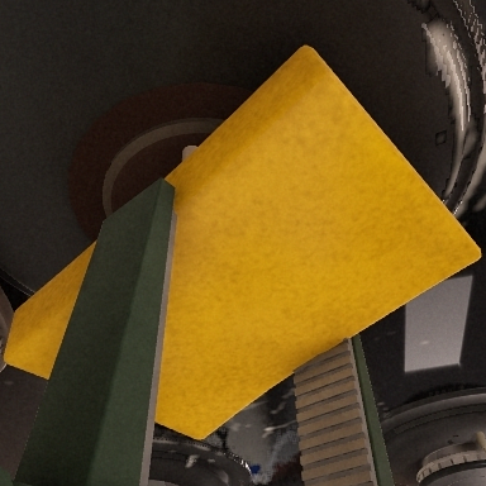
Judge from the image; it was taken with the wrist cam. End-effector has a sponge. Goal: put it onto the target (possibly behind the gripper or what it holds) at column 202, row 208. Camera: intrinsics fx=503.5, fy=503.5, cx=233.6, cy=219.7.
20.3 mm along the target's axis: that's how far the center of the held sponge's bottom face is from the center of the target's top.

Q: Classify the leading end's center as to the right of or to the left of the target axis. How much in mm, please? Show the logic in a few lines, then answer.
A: Leading end at (236, 262), target at (202, 208)
Gap along the axis ≈ 20.3 mm
Pushed straight on, it lands at (233, 218)
Its miss has a component of 31.0 px to the right
Scale that way ≈ 2.92 px/mm
Offset = 31.0 / 2.92 = 10.6 mm
So: 10.6 mm right

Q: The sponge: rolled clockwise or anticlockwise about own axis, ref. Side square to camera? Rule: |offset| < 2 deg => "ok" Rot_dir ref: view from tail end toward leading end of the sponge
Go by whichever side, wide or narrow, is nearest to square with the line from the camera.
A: anticlockwise

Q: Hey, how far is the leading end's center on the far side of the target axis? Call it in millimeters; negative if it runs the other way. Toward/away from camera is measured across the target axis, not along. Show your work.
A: Leading end at (236, 262), target at (202, 208)
Gap along the axis ≈ 20.3 mm
Pushed straight on, it lands at (233, 218)
Its miss has a component of 10.2 px further from the camera
Scale that way ≈ 2.15 px/mm
Offset = 10.2 / 2.15 = 4.7 mm
So: +4.7

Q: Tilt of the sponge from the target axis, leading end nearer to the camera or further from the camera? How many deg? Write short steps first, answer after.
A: If it were straight, the sponge would be seen about 48° from end-on
It's seen about 44° from end-on
Its tail end leans 48 - 44 = 4° nearer to the camera, so its leading end points further from the camera
So: 4 deg further

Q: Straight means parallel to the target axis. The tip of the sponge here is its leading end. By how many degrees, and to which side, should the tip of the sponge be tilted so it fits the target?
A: 6° to the right

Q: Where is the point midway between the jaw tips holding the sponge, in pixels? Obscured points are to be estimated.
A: (244, 262)

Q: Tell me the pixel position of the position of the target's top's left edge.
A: (111, 210)

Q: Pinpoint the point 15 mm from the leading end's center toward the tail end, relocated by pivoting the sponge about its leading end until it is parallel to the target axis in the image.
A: (238, 300)

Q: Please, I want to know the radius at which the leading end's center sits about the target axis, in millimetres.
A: 11.6
